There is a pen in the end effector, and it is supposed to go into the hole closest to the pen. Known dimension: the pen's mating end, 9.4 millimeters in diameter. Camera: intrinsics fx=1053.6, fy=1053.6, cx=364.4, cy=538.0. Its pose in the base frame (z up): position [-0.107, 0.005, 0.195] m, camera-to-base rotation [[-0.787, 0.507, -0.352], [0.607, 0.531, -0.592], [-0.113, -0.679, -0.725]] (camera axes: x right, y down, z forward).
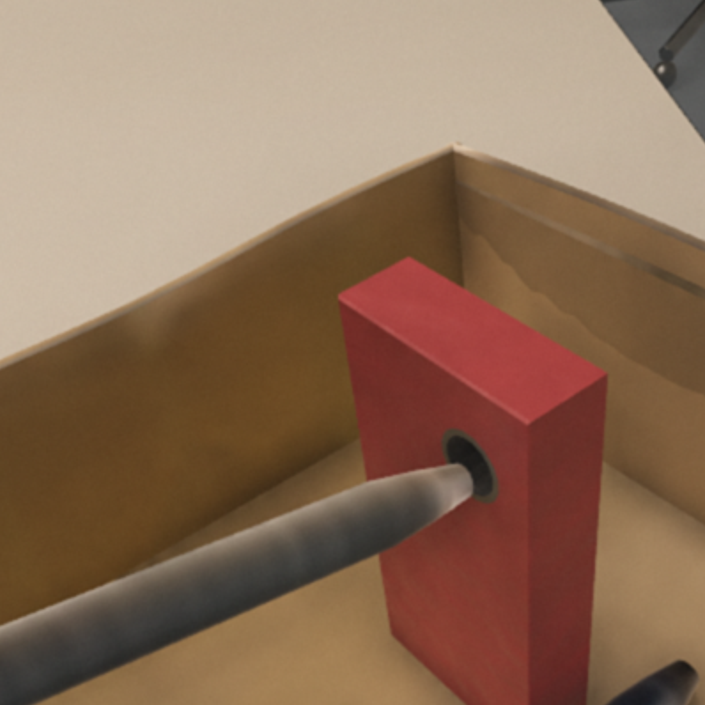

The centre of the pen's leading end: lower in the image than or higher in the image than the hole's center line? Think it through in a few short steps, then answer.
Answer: Leading end at (461, 480), hole at (469, 466)
Gap along the axis ≈ 1.7 mm
Pushed straight in, it lands at (469, 475)
Its miss has a component of 7.7 px down in the image
Scale that way ≈ 6.23 px/mm
Offset = 7.7 / 6.23 = 1.2 mm
Answer: lower

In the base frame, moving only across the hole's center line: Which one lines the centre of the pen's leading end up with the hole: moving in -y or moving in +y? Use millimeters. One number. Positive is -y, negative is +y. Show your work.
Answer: Move down in the image ≈ -1.2 mm, along [0.00, 0.77, -0.63]
Move away from the camera ≈ -1.9 mm, along [0.00, -0.63, -0.77]
y: -1.2 × 0.77 + -1.9 × -0.63 = 0.3 mm
Answer: -0.3

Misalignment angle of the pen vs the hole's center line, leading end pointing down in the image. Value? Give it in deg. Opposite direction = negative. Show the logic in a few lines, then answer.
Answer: Leading end at (461, 480)
50 mm back along its center line: (187, 594)
If it were straight, that would be at (199, 650)
The difference has a component of 52.1 px up in the image
At about 7.11 px/mm, that's 52.1 / 7.11 = 7.3 mm
Its tail end leans asin(7.3 / 50) = 8° that way, so its leading end points down in the image
Answer: 8

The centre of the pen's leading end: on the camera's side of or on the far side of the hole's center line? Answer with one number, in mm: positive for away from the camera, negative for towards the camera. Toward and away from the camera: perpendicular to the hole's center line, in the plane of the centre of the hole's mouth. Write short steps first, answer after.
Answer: Leading end at (461, 480), hole at (469, 466)
Gap along the axis ≈ 1.7 mm
Pushed straight in, it lands at (469, 475)
Its miss has a component of 5.4 px away from the camera
Scale that way ≈ 2.88 px/mm
Offset = 5.4 / 2.88 = 1.9 mm
Answer: 1.9

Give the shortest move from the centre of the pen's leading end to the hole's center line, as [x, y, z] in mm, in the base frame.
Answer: [0.0, 0.2, 2.2]

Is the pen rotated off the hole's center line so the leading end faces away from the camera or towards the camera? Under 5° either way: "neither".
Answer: away

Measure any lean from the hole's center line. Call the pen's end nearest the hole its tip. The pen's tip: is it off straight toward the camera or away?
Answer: Away, by 10°.

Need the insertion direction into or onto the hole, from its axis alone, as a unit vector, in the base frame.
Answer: [-1.00, 0.00, 0.00]

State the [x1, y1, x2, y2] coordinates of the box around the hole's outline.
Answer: [446, 435, 493, 496]

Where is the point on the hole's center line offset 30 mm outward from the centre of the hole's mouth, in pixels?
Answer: (318, 563)

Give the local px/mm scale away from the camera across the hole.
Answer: 2.9

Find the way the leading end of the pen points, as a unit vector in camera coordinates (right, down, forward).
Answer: [0.80, -0.34, 0.50]

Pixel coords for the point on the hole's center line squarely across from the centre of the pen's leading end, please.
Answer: (461, 471)
